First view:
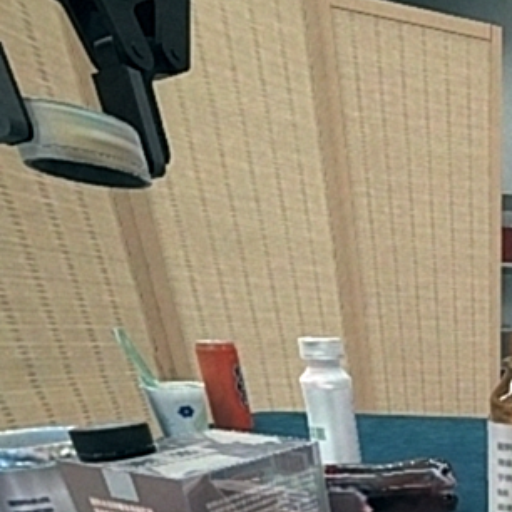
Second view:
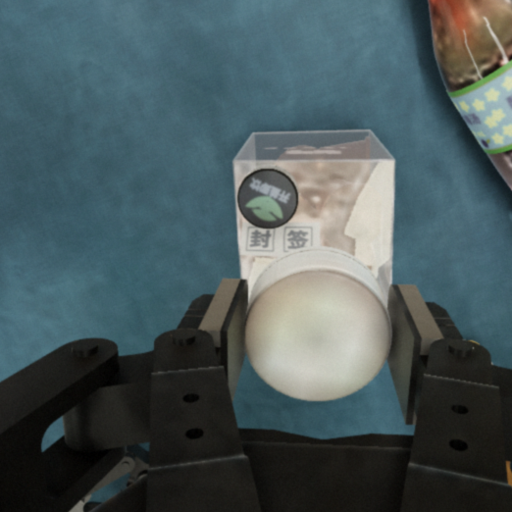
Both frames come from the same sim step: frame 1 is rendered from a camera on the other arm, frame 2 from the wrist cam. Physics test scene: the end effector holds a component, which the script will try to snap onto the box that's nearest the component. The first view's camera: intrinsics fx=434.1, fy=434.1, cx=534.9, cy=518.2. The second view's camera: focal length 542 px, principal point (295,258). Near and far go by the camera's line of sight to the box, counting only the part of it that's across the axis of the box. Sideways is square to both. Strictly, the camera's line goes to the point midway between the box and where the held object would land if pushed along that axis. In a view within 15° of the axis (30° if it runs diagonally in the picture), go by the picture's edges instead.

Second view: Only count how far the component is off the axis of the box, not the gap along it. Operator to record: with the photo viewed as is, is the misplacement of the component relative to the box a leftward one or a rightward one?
Leftward

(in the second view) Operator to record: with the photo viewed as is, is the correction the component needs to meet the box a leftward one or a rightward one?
Rightward

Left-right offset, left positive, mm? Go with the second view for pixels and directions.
1 mm

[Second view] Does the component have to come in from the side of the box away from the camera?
No

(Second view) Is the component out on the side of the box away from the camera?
No
